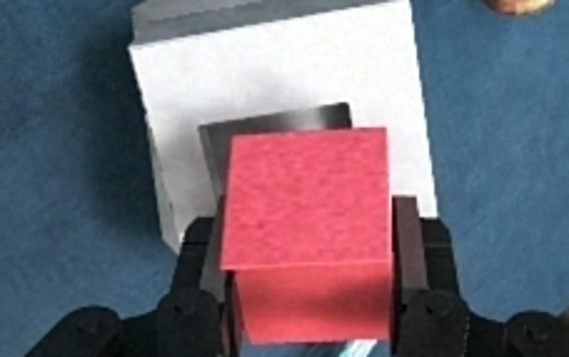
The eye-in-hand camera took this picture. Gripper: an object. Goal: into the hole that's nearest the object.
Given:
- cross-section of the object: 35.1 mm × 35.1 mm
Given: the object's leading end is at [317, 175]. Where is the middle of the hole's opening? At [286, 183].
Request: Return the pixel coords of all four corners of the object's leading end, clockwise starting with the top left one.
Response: [230, 134], [387, 124], [395, 213], [257, 219]
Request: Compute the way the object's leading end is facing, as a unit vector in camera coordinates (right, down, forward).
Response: [0.03, -0.84, 0.55]
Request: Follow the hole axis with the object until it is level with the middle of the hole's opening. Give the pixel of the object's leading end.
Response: [318, 159]
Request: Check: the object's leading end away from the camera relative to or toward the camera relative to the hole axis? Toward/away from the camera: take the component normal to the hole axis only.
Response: toward
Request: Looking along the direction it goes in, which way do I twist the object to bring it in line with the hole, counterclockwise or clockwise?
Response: Twist it 4° counterclockwise.
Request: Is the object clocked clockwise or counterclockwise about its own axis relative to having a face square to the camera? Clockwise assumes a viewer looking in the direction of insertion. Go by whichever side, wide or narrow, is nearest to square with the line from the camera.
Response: counterclockwise
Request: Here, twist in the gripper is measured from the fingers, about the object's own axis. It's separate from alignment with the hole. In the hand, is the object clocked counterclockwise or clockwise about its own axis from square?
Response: counterclockwise
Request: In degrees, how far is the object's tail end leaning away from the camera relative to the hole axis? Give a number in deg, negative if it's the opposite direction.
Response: 31
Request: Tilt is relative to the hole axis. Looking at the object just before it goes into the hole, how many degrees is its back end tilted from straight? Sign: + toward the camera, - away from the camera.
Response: -31°
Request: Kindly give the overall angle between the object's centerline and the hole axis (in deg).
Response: 31 degrees
